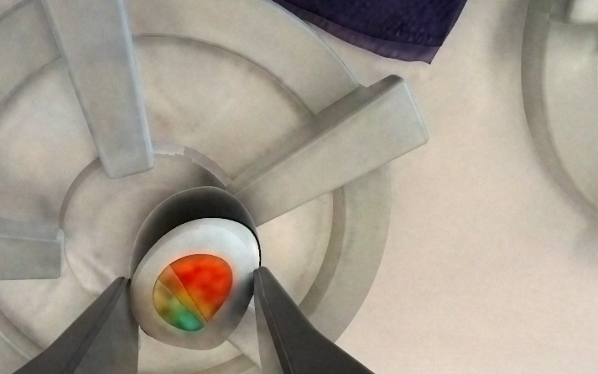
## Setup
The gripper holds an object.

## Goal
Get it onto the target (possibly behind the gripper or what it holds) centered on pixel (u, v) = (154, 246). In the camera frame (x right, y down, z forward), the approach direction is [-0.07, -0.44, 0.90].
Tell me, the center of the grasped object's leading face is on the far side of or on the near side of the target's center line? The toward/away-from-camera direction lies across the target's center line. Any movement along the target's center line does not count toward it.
near side
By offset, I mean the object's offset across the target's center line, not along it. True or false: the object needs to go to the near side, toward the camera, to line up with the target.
False
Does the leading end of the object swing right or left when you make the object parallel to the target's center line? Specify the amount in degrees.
left, 1 degree
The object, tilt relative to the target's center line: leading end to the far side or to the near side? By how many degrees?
far side, 5 degrees
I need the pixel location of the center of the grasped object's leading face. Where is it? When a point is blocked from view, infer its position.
(193, 252)
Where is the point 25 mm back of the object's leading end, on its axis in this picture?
(200, 294)
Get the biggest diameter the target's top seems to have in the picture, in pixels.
135 px
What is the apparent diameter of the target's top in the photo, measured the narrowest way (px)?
122 px
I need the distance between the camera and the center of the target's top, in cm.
16.3 cm
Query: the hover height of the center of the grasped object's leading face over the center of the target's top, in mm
13 mm
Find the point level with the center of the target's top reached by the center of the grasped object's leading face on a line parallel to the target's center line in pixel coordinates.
(188, 230)
